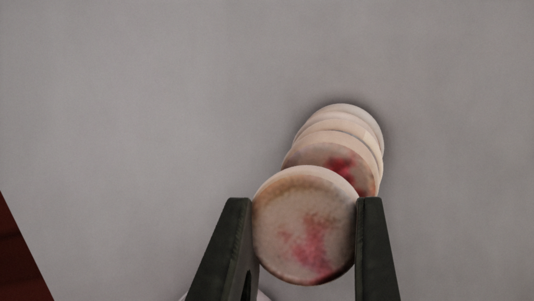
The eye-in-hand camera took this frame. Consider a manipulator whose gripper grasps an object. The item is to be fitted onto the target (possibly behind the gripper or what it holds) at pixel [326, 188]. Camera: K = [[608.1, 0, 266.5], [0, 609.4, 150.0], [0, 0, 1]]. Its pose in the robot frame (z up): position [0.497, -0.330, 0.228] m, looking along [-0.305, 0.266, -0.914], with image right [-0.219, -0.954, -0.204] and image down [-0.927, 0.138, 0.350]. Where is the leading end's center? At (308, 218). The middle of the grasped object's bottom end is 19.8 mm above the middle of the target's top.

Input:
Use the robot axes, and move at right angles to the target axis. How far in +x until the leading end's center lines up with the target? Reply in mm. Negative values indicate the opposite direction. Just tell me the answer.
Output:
-1.3
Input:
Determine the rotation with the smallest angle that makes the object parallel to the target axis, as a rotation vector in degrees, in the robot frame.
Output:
[-4, -10, 0]
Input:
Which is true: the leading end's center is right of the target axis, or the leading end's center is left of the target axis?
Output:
left
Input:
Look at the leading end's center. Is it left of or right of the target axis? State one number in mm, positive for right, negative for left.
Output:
-2.1
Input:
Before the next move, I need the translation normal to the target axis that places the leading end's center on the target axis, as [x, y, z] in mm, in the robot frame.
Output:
[-1.3, -1.7, 0.0]
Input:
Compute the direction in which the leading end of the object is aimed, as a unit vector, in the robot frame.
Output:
[-0.17, 0.07, -0.98]
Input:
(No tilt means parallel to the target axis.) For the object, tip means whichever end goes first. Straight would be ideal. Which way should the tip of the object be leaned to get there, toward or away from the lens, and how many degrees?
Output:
Toward the lens, 11°
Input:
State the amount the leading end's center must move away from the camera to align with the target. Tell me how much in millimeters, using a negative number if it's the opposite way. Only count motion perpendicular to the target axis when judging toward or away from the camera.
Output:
0.4
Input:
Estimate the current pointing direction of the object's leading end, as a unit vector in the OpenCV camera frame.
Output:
[0.17, -0.17, 0.97]
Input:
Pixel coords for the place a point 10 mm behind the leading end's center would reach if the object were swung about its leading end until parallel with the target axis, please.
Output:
(302, 239)
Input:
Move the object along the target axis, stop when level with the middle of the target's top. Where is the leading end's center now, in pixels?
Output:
(319, 184)
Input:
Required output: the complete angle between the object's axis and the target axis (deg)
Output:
11
